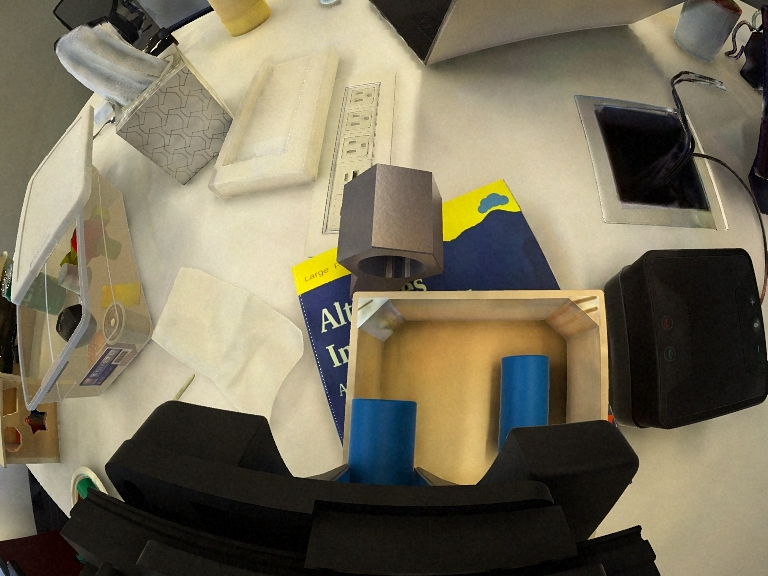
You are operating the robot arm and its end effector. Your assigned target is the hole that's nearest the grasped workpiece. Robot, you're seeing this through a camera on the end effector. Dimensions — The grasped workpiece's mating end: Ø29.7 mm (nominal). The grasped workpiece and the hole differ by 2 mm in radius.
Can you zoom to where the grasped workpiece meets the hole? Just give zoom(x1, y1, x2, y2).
zoom(240, 220, 560, 540)
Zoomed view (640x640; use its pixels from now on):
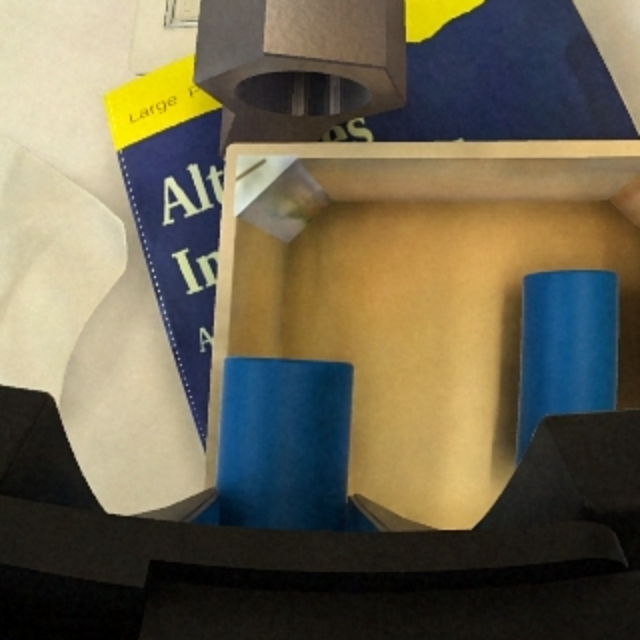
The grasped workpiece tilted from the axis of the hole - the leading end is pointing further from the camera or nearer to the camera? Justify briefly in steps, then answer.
Leading end at (288, 359)
30 mm back along its center line: (281, 489)
If it were straight, that would be at (283, 487)
The difference has a component of 2.2 px nearer to the camera
At about 1.04 px/mm, that's 2.2 / 1.04 = 2.1 mm
Its rear end leans asin(2.1 / 30) = 4° that way, so its leading end points further from the camera
Answer: Further
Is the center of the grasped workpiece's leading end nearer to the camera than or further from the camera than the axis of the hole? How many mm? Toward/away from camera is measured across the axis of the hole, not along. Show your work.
Leading end at (288, 359), hole at (302, 95)
Gap along the axis ≈ 63.0 mm
Pushed straight in, it lands at (300, 92)
Its miss has a component of 3.0 px nearer to the camera
Scale that way ≈ 1.33 px/mm
Offset = 3.0 / 1.33 = 2.3 mm
Answer: Nearer, 2.3 mm
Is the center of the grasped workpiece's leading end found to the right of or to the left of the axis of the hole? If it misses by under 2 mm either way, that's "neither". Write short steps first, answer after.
Leading end at (288, 359), hole at (302, 95)
Gap along the axis ≈ 63.0 mm
Pushed straight in, it lands at (300, 92)
Its miss has a component of 2.2 px to the left
Scale that way ≈ 4.12 px/mm
Offset = 2.2 / 4.12 = 0.5 mm
Answer: neither
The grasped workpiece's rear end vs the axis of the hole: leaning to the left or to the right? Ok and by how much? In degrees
0°
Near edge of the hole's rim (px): (303, 71)
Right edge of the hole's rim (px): (371, 98)
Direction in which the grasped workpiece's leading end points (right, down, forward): [0.05, -0.94, 0.33]
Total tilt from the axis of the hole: 4°
